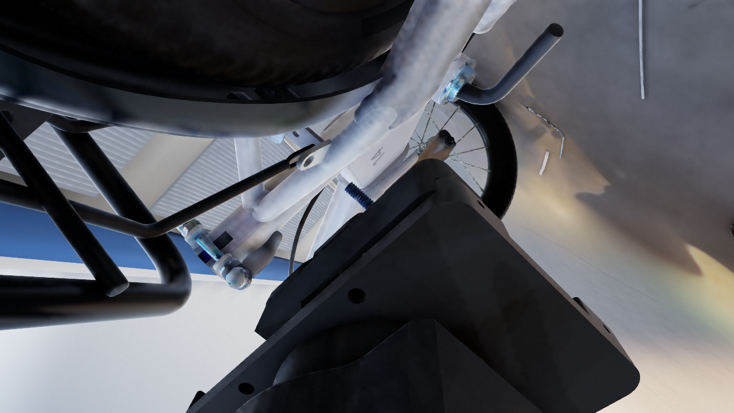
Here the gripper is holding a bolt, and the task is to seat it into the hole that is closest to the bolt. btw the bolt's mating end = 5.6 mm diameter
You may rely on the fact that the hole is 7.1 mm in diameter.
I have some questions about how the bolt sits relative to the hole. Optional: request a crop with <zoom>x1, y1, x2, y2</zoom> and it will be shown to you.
<zoom>290, 120, 400, 230</zoom>
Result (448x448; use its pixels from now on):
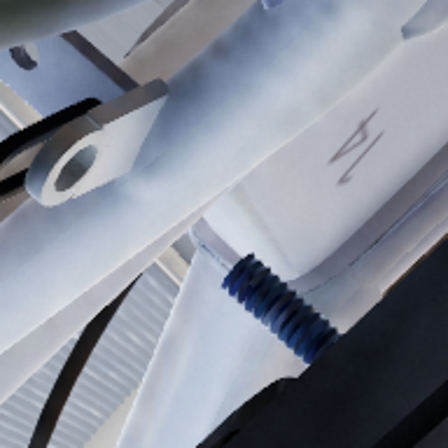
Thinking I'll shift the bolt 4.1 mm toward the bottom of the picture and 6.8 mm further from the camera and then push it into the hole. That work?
Yes. It's already straight, so go ahead.
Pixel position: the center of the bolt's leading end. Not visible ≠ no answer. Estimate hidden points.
(237, 271)
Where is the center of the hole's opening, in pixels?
(76, 168)
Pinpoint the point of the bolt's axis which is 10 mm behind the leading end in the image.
(300, 328)
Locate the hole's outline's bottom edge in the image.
(56, 190)
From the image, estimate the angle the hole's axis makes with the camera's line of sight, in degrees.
68.5 deg
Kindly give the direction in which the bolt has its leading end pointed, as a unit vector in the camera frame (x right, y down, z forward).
[-0.73, -0.66, 0.18]
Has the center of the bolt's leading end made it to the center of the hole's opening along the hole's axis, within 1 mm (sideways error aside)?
No
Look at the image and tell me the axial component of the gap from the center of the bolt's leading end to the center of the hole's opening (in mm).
25.8 mm
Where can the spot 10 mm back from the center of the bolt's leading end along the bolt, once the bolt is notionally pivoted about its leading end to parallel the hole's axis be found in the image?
(299, 328)
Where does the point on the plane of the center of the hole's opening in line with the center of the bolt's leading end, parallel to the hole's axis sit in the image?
(83, 129)
